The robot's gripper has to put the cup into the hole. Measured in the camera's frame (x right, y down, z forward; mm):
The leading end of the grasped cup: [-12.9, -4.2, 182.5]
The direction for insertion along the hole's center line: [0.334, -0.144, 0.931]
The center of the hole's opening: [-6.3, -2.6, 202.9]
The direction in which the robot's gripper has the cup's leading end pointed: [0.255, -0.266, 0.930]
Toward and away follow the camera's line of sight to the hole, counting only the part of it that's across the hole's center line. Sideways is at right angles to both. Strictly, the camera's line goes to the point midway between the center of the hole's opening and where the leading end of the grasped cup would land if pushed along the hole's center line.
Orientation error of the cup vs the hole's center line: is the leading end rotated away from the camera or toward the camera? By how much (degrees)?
2° away
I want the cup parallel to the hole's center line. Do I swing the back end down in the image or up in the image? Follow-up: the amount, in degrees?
8° up
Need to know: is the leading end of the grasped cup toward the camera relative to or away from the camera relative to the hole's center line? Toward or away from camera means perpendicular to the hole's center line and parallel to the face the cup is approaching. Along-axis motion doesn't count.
Toward
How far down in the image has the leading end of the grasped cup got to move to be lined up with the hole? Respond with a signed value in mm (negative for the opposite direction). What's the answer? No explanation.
+4
